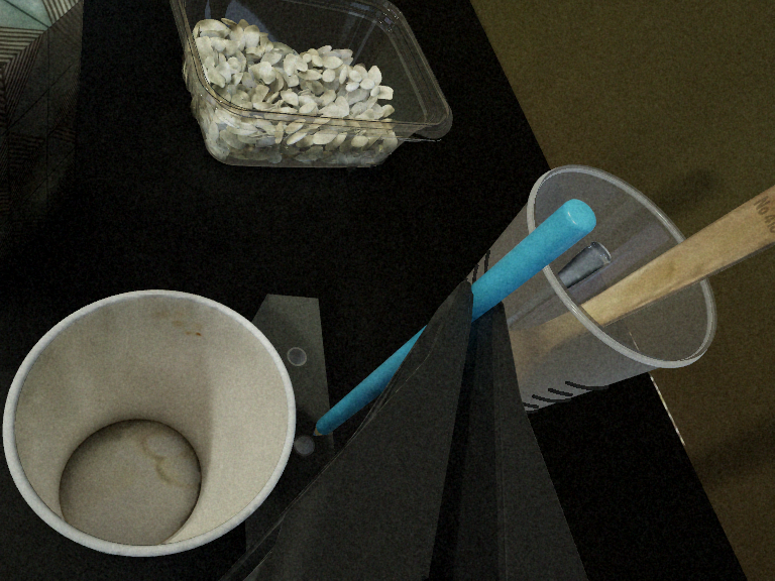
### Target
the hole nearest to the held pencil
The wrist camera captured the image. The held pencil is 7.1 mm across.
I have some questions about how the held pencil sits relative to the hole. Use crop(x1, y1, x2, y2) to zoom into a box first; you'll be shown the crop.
crop(250, 390, 360, 500)
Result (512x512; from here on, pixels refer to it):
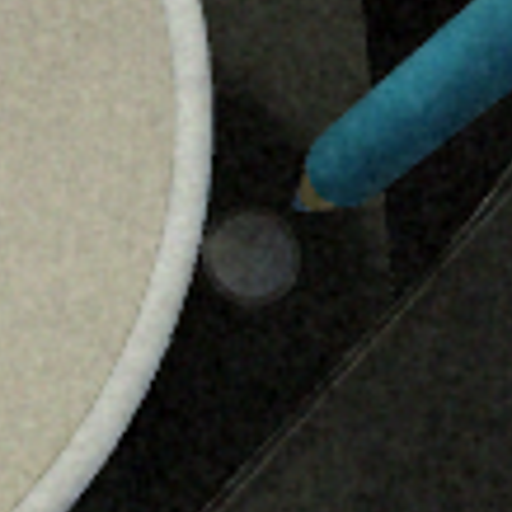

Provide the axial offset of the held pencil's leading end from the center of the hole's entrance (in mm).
16.0

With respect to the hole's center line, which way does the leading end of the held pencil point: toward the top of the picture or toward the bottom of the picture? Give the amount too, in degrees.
4 deg up

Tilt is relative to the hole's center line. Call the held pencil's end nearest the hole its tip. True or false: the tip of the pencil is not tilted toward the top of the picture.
False

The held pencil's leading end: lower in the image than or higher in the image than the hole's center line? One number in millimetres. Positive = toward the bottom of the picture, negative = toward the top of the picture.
0.1

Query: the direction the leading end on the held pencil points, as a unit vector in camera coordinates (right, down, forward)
[-0.38, 0.43, 0.82]

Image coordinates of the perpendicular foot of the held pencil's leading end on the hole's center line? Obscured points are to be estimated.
[306, 205]

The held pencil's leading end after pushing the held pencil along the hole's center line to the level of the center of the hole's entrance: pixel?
[243, 255]

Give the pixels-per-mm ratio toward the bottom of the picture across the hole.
10.2

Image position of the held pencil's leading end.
[299, 205]

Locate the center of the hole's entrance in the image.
[251, 254]

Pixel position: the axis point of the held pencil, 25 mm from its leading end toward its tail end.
[381, 136]

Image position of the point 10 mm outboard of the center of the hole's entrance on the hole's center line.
[285, 224]

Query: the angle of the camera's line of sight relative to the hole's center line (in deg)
24

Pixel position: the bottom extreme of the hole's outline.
[247, 296]
